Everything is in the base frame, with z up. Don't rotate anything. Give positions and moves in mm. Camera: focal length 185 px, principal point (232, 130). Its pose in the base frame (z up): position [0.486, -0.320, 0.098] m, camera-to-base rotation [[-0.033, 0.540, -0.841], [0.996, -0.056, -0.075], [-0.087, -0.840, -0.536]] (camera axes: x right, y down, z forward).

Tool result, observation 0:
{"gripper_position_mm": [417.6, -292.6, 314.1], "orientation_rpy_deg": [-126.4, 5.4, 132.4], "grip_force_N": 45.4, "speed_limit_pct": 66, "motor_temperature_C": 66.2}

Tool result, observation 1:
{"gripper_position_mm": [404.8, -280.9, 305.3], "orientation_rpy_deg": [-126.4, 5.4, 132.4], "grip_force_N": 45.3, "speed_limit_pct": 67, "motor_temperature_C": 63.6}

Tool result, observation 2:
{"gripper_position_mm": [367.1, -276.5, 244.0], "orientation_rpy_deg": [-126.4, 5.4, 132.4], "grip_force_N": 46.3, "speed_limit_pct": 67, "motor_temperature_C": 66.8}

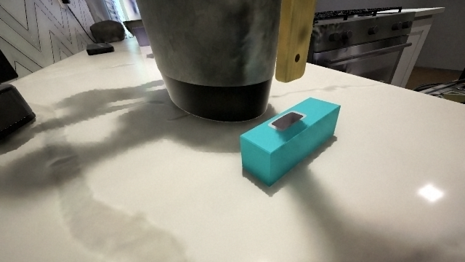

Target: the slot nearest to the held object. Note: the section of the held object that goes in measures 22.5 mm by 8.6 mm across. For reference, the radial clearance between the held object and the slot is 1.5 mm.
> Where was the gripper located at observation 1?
[404.8, -280.9, 305.3]

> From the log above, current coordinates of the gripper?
[367.1, -276.5, 244.0]
